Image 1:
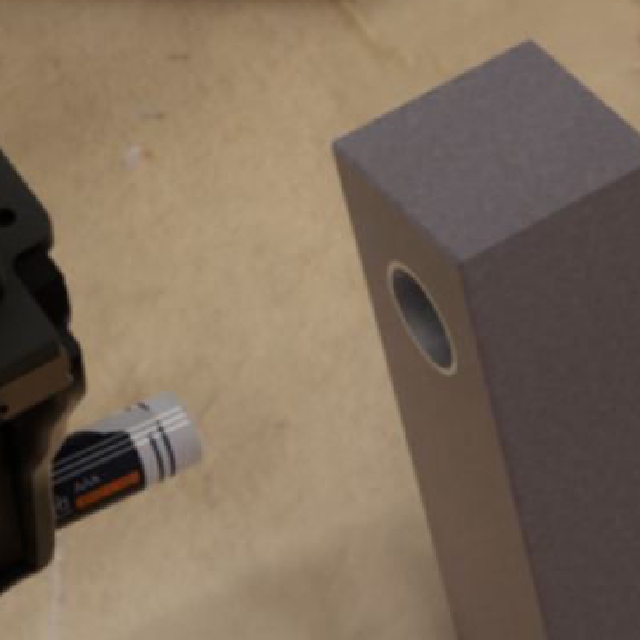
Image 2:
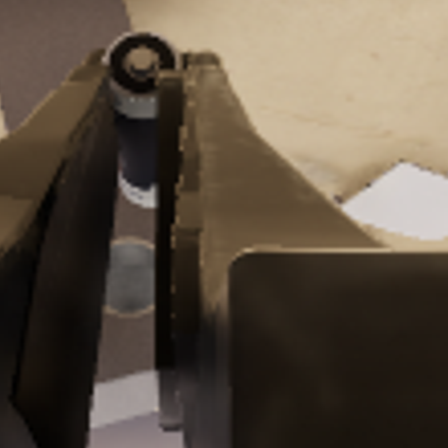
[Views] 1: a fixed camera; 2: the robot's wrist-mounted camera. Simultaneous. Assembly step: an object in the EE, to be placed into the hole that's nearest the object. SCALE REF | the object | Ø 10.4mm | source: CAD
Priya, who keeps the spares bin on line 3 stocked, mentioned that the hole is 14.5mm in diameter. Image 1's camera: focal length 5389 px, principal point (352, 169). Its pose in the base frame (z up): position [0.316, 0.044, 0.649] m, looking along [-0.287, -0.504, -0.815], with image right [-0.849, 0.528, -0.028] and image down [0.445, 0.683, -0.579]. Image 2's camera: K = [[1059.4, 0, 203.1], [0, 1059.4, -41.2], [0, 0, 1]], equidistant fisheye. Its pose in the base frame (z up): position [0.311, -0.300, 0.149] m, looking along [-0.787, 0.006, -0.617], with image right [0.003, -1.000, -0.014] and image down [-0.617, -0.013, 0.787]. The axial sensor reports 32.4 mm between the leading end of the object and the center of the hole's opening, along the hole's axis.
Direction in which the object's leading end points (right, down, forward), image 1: [0.85, -0.38, 0.35]
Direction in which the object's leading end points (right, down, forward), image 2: [-0.01, 0.54, 0.84]
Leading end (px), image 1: (184, 426)

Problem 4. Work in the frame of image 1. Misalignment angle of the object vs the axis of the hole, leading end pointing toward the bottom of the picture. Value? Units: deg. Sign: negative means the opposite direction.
3

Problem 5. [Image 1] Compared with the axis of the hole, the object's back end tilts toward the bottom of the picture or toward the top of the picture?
Up
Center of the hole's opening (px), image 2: (128, 276)
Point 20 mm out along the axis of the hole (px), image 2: (122, 236)

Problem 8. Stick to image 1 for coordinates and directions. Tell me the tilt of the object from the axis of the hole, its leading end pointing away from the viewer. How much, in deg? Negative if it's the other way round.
4
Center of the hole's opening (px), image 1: (421, 318)

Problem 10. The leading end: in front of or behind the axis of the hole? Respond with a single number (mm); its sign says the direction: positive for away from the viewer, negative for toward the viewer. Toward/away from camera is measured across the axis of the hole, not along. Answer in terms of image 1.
7
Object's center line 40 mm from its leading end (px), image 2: (142, 71)
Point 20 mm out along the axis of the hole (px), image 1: (288, 390)
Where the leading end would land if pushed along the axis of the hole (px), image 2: (158, 253)
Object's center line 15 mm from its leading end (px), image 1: (81, 474)
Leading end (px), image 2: (151, 179)
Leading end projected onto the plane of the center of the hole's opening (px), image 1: (400, 311)
